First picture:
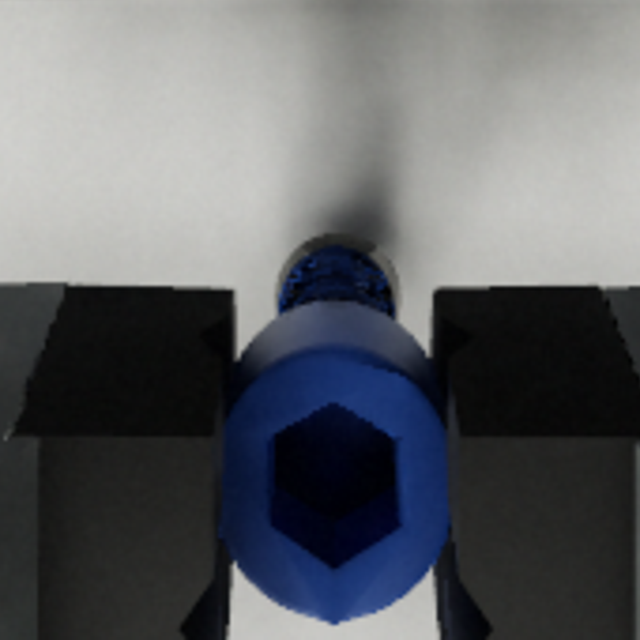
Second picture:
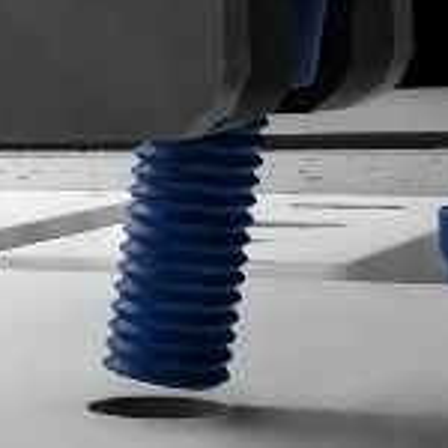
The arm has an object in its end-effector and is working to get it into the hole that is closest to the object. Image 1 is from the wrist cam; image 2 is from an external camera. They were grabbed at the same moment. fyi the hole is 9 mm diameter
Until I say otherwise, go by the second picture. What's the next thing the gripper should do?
Swing the object's back end 11° to the left and 4° away from the viewer, pivoting on its leading end. Then push it straight in.
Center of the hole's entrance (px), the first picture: [338, 296]
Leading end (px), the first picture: [336, 305]
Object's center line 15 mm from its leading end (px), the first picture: [335, 385]
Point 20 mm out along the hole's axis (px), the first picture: [337, 475]
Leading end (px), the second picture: [164, 373]
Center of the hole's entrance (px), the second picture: [158, 406]
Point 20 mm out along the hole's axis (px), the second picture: [146, 102]
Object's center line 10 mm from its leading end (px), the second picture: [187, 225]
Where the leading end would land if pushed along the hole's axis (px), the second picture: [165, 406]
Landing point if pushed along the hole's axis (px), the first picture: [336, 290]
